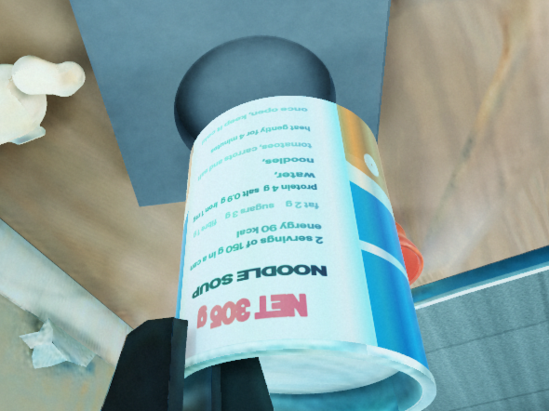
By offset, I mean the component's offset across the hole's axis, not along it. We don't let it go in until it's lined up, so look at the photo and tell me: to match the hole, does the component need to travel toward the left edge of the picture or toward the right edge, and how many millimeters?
Toward the left edge, 6 mm

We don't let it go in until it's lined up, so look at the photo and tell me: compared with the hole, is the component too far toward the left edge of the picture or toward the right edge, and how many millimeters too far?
Toward the right edge, 6 mm

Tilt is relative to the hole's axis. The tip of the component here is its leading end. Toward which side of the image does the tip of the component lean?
Right

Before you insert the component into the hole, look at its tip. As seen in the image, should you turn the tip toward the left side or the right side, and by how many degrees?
The left side, 5.2 degrees

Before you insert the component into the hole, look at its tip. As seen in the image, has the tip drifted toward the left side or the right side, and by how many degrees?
The right side, 5.2 degrees

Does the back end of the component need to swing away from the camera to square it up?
No

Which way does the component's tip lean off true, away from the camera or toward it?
Toward
